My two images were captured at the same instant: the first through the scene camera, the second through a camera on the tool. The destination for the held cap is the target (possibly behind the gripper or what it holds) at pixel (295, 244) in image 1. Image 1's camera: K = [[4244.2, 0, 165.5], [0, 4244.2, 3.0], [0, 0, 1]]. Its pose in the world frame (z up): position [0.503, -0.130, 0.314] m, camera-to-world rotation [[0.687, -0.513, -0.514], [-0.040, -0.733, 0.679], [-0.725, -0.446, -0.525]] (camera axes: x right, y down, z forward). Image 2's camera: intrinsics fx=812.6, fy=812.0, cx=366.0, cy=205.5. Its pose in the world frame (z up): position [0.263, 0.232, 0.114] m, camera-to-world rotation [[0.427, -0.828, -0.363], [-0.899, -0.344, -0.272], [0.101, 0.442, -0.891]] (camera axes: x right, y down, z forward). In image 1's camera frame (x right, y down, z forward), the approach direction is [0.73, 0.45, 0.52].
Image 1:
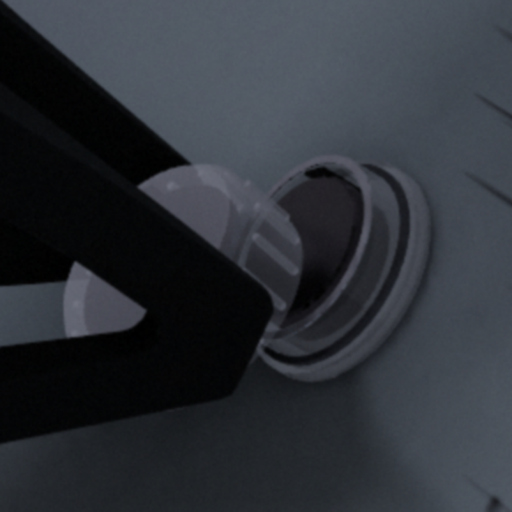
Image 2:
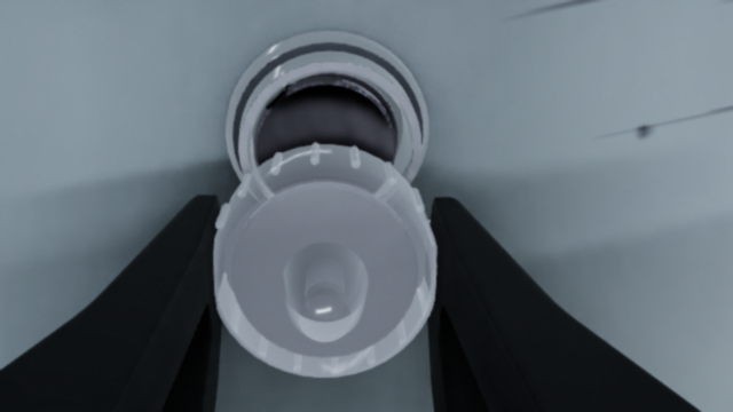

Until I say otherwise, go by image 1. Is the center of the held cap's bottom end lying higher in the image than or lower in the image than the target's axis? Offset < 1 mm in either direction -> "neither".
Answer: lower
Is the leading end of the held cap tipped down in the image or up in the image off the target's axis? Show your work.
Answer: Leading end at (209, 309)
10 mm back along its center line: (158, 266)
If it were straight, that would be at (151, 277)
The difference has a component of 12.9 px up in the image
At about 8.05 px/mm, that's 12.9 / 8.05 = 1.6 mm
Its rear end leans asin(1.6 / 10) = 9° that way, so its leading end points down in the image
Answer: down
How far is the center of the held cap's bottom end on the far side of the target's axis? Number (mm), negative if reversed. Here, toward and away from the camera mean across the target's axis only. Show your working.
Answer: Image 1: leading end at (209, 309), target at (295, 244)
Image 2: leading end at (325, 246), target at (326, 152)
Let g be the gap along the axis, d the offset away from image 1's camera, and s the offset downward in image 1
s ≈ 12.4 mm
In image 1 it looks 5.2 mm out along the axis: 0.82 g + 0.57 d - 0.01 s = 5.2
In image 2 it looks -2.0 mm across the axis (right is positive): -0.99 d + 0.14 s = -2.0
Solving: g = 3.9 mm, d = 3.8 mm
Answer: 3.8
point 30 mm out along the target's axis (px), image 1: (120, 142)
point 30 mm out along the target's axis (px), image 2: (341, 260)
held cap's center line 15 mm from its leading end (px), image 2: (325, 289)
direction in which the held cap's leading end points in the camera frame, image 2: [-0.05, -0.30, 0.95]
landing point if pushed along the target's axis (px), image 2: (324, 234)
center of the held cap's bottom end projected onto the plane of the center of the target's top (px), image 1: (230, 321)
